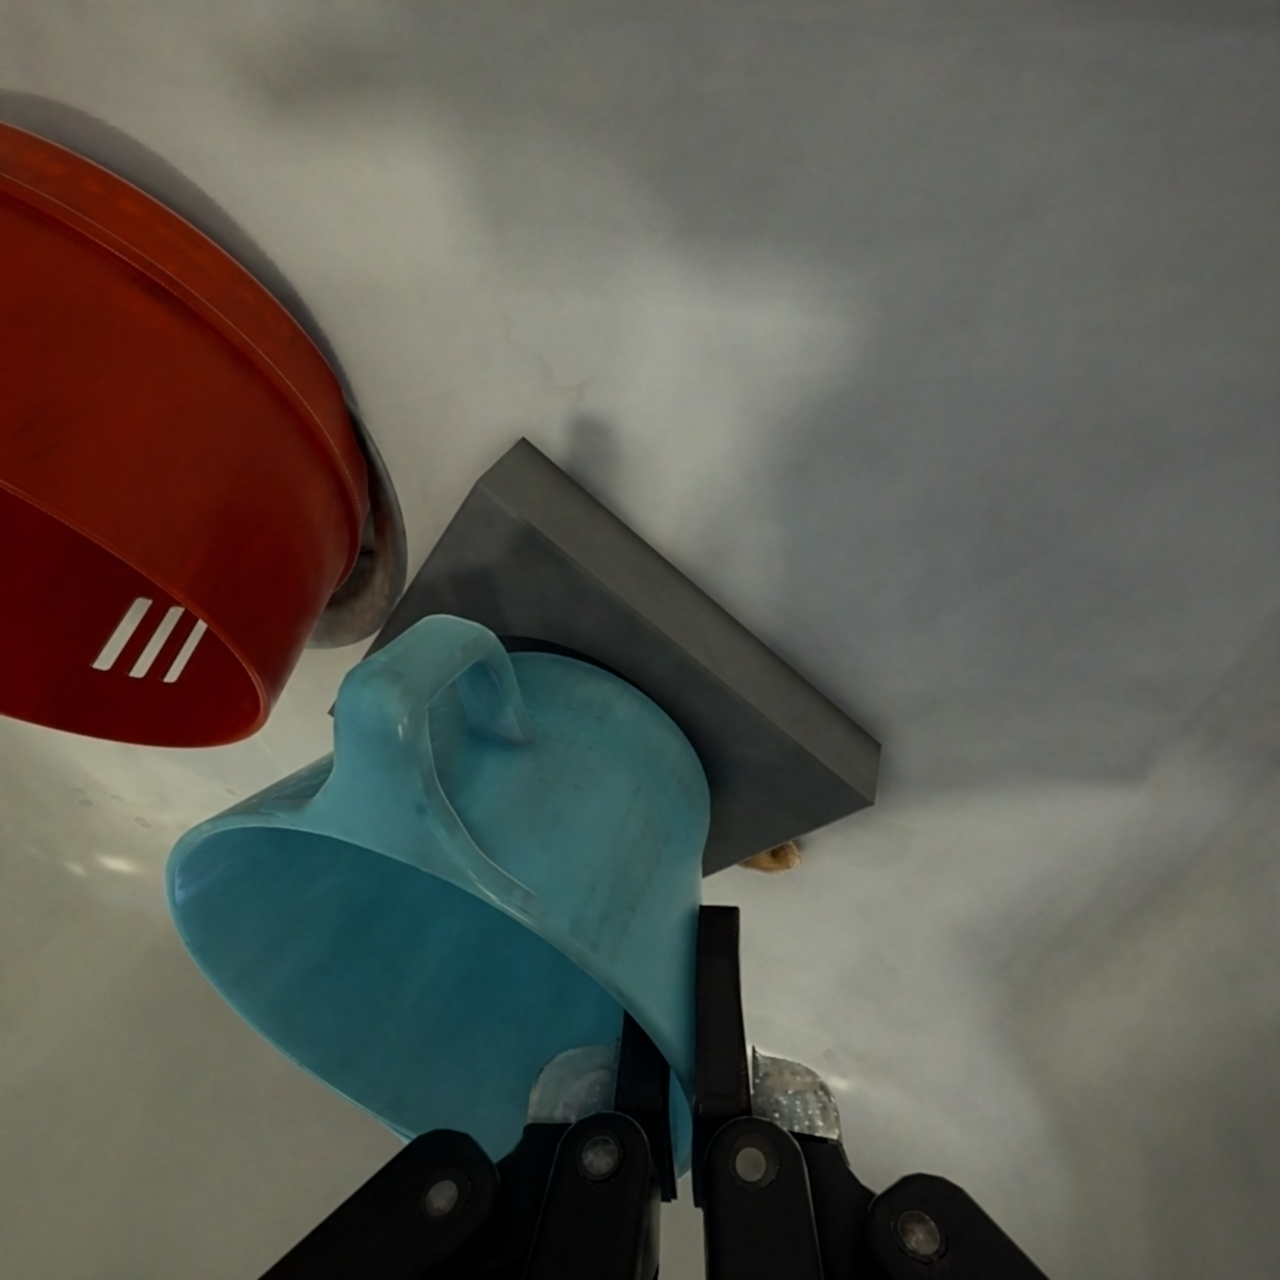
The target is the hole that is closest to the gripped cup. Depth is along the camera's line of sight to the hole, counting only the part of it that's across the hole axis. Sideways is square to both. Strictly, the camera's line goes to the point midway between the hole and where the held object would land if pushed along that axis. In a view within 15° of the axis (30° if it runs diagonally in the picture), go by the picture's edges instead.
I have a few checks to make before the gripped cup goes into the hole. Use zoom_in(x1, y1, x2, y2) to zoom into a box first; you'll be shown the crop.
zoom_in(290, 450, 920, 1080)
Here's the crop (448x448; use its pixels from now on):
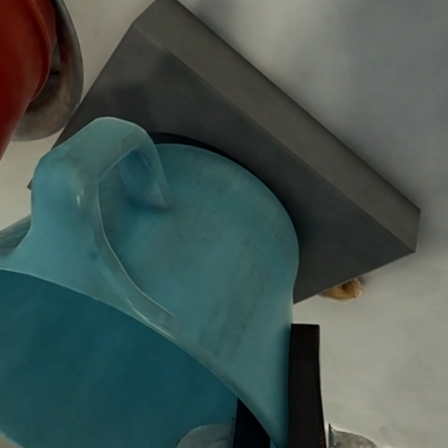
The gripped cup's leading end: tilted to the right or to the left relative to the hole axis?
Right
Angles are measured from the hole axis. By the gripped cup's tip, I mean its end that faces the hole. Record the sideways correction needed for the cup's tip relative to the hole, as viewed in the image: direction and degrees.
Left, 2°
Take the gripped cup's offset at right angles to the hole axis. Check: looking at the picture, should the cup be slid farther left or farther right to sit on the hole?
Farther left
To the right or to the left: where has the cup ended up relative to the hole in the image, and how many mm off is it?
To the right, 5 mm
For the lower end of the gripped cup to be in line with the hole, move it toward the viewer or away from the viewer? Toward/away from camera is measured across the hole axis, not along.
Away
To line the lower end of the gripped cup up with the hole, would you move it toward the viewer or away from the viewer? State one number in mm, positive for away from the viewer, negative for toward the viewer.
4
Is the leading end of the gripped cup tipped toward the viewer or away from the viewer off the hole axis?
Away
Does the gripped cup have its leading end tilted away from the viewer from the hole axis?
Yes
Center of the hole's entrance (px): (190, 216)
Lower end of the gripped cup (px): (200, 225)
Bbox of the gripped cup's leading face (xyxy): [111, 141, 297, 296]
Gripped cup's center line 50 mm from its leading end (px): (123, 357)
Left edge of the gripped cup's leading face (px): (113, 175)
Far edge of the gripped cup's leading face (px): (171, 276)
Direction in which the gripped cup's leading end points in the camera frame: [0.32, -0.54, 0.78]
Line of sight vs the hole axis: 55°
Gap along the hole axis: 4 mm
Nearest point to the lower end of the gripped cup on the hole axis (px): (185, 225)
